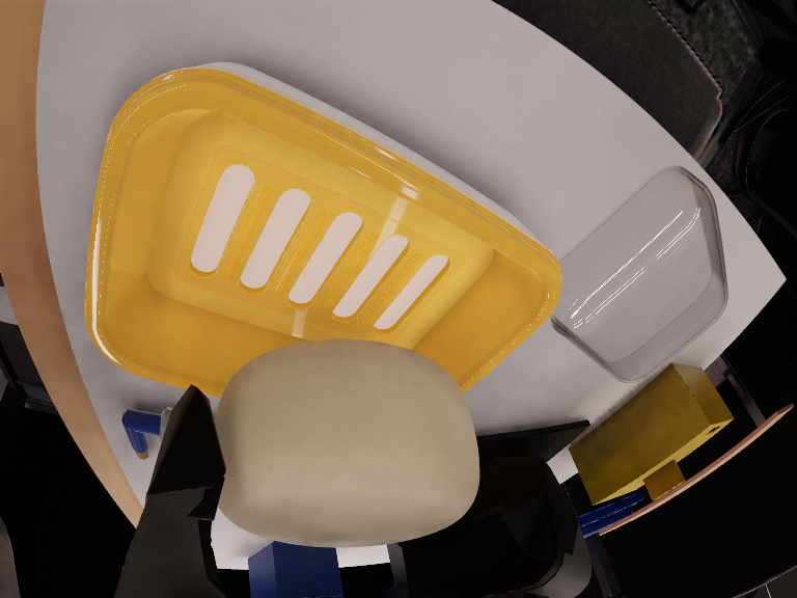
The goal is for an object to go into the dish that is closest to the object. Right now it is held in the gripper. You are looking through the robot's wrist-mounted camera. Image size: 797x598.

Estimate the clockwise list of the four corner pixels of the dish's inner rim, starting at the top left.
[146, 83], [567, 291], [414, 427], [98, 356]
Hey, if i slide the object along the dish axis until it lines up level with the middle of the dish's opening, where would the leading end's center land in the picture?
[336, 368]
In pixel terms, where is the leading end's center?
[342, 411]
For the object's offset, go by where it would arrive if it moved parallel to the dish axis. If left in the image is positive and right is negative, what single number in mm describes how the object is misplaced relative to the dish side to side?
-1.4 mm
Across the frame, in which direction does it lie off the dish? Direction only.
right
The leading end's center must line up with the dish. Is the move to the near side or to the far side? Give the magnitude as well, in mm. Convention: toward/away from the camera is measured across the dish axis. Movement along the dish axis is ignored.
18.6 mm to the near side
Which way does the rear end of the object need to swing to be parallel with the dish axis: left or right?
Right
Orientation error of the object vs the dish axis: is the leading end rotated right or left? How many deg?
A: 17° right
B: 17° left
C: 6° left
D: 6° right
D
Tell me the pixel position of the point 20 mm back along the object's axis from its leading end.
[344, 478]
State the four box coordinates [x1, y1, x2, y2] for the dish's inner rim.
[98, 83, 567, 427]
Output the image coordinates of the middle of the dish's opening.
[327, 327]
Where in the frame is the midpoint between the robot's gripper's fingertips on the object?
[345, 431]
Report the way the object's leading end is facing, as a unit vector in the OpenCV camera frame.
[-0.10, -0.67, 0.73]
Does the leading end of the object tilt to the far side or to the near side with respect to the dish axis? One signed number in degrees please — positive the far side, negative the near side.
1
